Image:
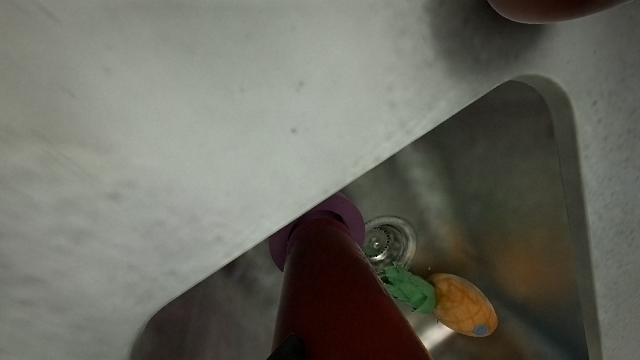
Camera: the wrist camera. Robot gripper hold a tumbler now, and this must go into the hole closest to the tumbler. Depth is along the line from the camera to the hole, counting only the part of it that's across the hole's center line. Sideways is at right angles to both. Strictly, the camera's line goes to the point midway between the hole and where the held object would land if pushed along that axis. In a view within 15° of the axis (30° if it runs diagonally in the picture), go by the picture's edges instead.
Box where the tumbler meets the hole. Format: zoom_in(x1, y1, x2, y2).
zoom_in(230, 110, 480, 360)
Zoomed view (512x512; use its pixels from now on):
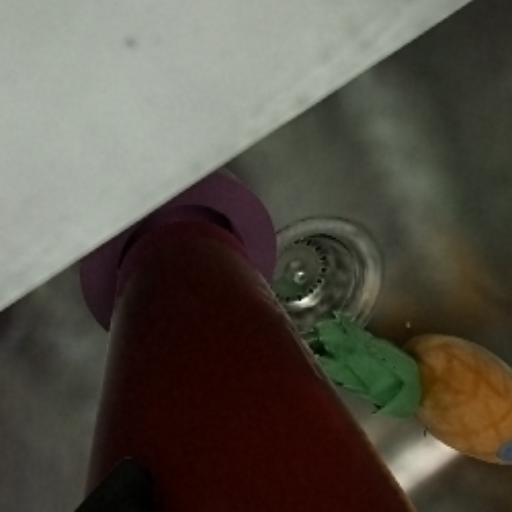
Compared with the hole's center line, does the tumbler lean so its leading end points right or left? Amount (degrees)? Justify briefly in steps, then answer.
Leading end at [185, 278]
50 mm back along its center line: [200, 350]
If it were straight, that would be at [212, 344]
The difference has a component of 13.5 px left
At about 2.49 px/mm, that's 13.5 / 2.49 = 5.4 mm
Its rear end leans asin(5.4 / 50) = 6° that way, so its leading end points right
Answer: Right, 6 degrees
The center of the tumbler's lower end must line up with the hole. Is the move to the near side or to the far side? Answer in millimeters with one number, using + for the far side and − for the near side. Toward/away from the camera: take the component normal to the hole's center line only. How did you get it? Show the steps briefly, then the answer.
Leading end at [185, 278], hole at [183, 265]
Gap along the axis ≈ 17.0 mm
Pushed straight in, it lands at [178, 261]
Its miss has a component of 5.8 px to the near side
Scale that way ≈ 1.56 px/mm
Offset = 5.8 / 1.56 = 3.7 mm
Answer: 3.7
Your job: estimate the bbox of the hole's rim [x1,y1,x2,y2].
[118, 204, 245, 322]
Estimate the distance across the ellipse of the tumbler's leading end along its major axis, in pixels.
132 px
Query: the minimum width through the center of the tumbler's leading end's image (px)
112 px
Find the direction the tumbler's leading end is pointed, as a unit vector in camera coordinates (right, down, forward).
[-0.13, -0.28, 0.95]
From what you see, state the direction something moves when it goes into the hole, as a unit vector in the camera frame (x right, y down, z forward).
[-0.22, -0.23, 0.95]
